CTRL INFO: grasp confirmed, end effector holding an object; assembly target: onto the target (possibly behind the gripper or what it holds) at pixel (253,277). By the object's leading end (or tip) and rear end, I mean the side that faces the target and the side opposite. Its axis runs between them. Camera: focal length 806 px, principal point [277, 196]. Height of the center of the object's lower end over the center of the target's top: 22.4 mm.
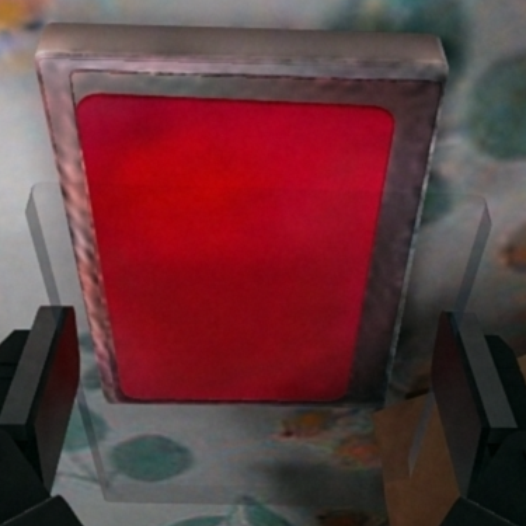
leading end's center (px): [261, 374]
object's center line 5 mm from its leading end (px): [261, 393]
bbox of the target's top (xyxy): [58, 72, 460, 408]
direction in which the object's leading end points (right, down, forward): [-0.01, -0.73, 0.68]
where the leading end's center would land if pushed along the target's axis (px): [260, 299]
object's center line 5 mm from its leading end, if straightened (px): [261, 393]
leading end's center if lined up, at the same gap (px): [253, 352]
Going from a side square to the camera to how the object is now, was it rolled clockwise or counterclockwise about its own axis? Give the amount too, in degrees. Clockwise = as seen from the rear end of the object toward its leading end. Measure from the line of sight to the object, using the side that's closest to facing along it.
clockwise, 2 degrees
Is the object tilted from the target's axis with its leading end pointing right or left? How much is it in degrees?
right, 1 degree
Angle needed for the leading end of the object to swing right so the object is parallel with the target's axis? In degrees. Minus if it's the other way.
-1
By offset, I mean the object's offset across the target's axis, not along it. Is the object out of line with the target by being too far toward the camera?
No
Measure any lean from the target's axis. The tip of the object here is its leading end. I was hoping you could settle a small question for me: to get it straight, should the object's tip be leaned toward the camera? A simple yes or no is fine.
No
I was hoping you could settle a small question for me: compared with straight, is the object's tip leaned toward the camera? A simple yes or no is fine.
Yes
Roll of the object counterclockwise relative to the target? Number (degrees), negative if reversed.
0
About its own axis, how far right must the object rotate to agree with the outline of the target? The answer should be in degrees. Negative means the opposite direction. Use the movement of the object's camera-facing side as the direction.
0
